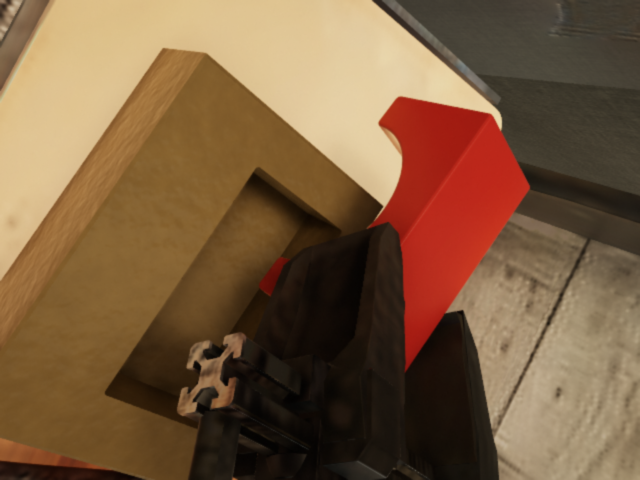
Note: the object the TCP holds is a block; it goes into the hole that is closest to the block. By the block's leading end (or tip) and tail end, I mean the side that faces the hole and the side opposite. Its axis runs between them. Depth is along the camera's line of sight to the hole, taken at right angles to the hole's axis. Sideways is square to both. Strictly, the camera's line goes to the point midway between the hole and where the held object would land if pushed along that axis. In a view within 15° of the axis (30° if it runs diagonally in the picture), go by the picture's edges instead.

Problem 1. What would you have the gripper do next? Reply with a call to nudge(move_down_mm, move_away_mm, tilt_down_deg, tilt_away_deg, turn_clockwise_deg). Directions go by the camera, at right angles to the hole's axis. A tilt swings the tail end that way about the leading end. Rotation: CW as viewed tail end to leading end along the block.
nudge(36.7, -15.0, 2, -7, -5)
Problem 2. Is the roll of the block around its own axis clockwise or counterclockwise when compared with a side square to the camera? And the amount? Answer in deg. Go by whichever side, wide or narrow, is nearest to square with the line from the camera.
17° clockwise
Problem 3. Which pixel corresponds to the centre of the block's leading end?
x=356, y=217
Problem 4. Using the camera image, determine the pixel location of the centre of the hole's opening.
x=232, y=306
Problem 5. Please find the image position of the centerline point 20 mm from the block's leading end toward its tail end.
x=411, y=241
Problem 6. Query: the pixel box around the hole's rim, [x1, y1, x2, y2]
[103, 165, 342, 433]
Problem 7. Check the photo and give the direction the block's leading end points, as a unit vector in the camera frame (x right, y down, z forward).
[-0.61, -0.32, 0.72]
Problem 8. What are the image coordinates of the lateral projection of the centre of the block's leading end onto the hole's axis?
x=239, y=312
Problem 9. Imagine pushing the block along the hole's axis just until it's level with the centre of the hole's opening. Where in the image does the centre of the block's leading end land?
x=347, y=213
